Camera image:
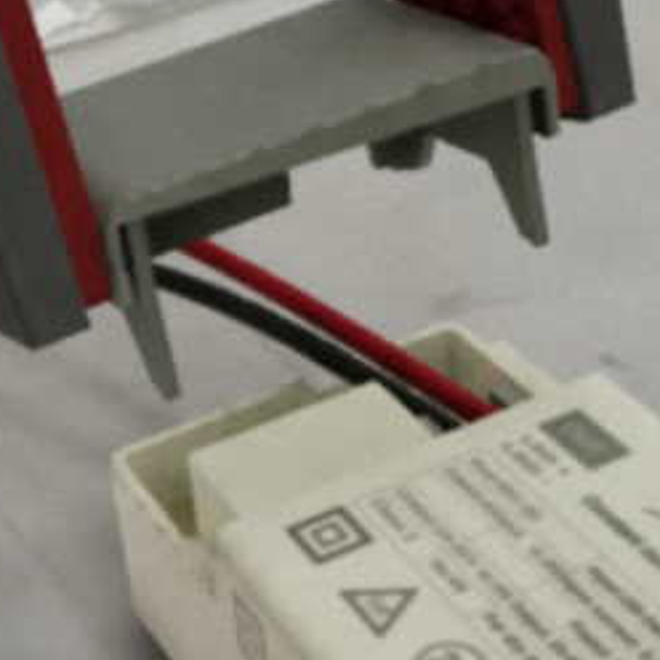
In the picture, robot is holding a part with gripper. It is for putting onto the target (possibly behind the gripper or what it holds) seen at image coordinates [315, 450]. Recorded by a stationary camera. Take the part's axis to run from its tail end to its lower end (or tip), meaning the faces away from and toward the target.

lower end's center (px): [295, 276]
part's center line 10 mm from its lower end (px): [276, 168]
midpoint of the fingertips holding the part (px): [278, 180]
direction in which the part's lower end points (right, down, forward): [0.20, 0.88, 0.43]
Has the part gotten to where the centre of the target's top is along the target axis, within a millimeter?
no
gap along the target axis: 18.2 mm
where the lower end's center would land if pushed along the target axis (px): [313, 447]
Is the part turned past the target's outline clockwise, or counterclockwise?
counterclockwise
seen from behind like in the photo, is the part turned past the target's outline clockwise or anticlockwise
anticlockwise
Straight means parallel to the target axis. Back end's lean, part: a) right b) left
b
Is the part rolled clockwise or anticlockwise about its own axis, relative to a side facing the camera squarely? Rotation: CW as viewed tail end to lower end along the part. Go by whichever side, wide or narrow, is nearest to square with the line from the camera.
anticlockwise
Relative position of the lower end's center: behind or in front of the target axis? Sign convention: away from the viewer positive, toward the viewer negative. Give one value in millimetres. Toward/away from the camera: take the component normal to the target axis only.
0.4
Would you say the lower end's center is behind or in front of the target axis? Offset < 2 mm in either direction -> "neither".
neither
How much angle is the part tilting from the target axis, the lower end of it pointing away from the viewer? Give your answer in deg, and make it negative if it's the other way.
-7
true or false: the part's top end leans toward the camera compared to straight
false
